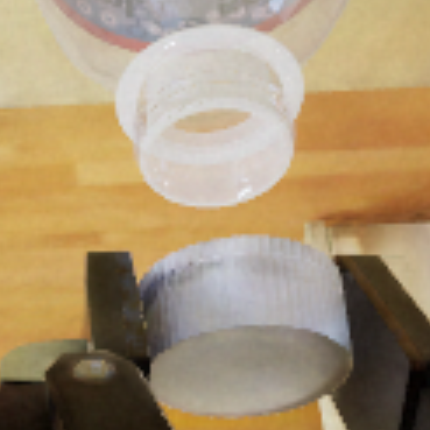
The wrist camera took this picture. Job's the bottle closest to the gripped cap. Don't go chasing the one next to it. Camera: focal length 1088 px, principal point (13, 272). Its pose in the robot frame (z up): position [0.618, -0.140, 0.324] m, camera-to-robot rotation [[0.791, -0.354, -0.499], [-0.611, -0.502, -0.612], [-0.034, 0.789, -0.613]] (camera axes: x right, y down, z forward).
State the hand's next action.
Swing the gripped cap's back end 5° to the near side, pivoting on its leading end. Move the gripped cap 1 mm left. Then slide it straight on.
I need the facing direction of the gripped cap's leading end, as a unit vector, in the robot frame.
[0.04, 0.09, -1.00]
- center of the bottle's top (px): (215, 158)
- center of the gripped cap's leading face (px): (236, 290)
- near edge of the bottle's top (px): (209, 103)
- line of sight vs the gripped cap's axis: 59°
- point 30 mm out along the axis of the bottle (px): (231, 304)
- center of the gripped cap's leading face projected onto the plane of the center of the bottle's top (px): (221, 160)
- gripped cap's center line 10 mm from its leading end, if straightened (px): (242, 345)
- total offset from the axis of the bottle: 1 mm
